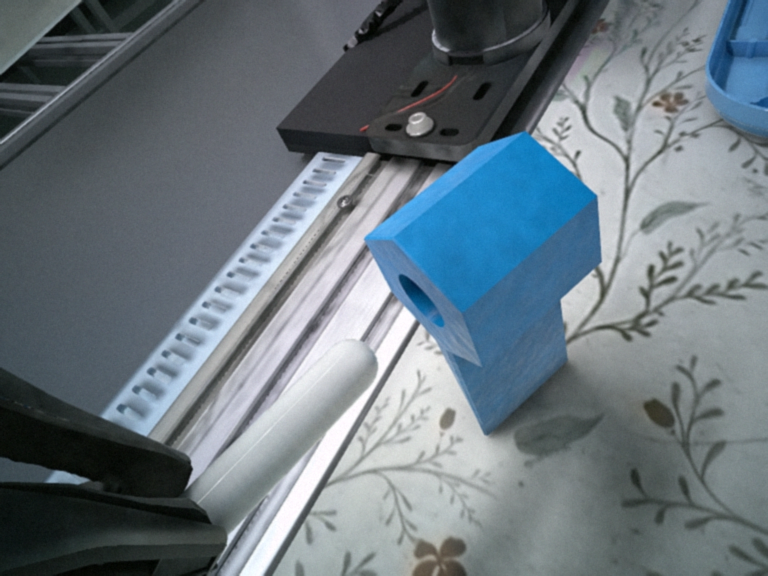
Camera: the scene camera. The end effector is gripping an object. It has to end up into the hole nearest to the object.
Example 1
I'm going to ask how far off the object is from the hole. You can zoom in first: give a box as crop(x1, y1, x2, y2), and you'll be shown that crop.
crop(200, 180, 540, 520)
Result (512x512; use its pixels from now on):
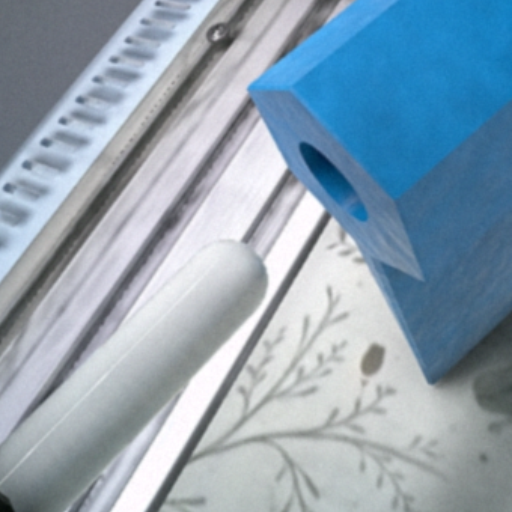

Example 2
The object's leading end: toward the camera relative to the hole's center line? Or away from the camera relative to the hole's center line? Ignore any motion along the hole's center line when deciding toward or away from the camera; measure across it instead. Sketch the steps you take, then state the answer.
Leading end at [256, 251], hole at [332, 182]
Gap along the axis ≈ 17.5 mm
Pushed straight in, it lands at [337, 182]
Its miss has a component of 3.7 px toward the camera
Scale that way ≈ 1.4 px/mm
Offset = 3.7 / 1.4 = 2.6 mm
Final answer: toward

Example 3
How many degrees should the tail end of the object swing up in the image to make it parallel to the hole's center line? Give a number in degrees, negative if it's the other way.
5

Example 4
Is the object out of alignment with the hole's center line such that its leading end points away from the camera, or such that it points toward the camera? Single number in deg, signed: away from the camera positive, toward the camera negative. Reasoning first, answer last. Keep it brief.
If it were straight, the object would be seen about 84° from end-on
It's seen about 90° from end-on
Its tail end leans 90 - 84 = 6° away from the camera, so its leading end points toward the camera
Final answer: -6
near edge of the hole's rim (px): [342, 173]
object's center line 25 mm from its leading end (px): [143, 365]
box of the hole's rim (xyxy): [298, 141, 367, 221]
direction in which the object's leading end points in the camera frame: [0.70, -0.70, 0.10]
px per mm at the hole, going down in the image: 6.0
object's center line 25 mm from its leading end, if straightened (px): [132, 356]
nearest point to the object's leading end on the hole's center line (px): [252, 249]
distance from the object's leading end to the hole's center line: 2.7 mm
